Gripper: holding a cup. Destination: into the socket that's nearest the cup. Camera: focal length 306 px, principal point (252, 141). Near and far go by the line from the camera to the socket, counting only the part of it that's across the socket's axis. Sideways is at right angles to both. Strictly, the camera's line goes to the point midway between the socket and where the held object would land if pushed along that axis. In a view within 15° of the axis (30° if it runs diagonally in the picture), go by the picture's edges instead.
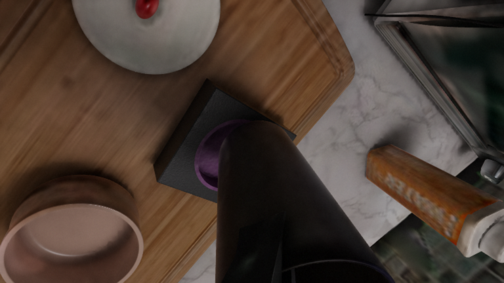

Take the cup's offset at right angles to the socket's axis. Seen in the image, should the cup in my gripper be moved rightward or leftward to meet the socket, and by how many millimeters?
Leftward, 18.4 mm

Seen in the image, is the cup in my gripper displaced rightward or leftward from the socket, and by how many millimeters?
Rightward, 18.4 mm

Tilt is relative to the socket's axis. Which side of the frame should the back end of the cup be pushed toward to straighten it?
Right
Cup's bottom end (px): (255, 154)
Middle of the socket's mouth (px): (233, 157)
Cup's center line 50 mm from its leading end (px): (264, 183)
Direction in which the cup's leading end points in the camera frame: [-0.14, -0.44, 0.88]
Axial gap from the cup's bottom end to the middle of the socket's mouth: 20.6 mm
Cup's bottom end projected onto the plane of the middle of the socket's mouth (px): (247, 145)
